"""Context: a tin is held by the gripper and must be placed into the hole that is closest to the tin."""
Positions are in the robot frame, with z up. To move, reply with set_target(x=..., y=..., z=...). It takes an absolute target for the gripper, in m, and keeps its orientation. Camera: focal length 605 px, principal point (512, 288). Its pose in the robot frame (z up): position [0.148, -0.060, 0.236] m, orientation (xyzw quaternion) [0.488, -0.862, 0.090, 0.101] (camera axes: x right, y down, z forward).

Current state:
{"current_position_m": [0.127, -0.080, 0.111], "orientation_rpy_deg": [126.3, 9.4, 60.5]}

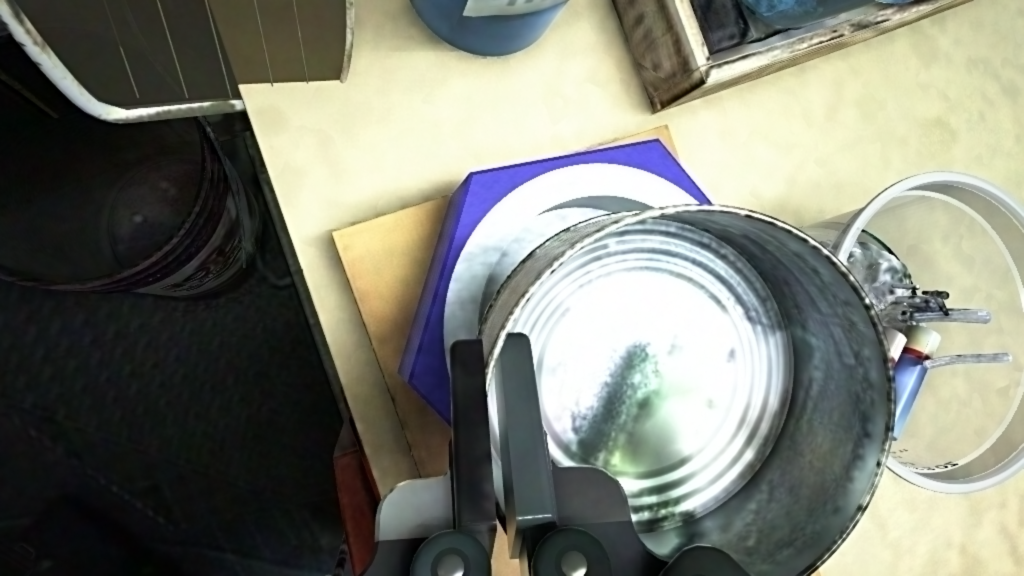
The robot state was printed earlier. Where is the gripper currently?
[0.127, -0.080, 0.111]

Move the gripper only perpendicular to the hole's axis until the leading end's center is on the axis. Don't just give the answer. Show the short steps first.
Now at [0.127, -0.080, 0.111]
Move by [0.005, -0.015, 0.000]
x: 0.127 + 0.005 = 0.132
y: -0.080 - 0.015 = -0.095
z: 0.111 + 0.000 = 0.111
Answer: set_target(x=0.132, y=-0.095, z=0.111)
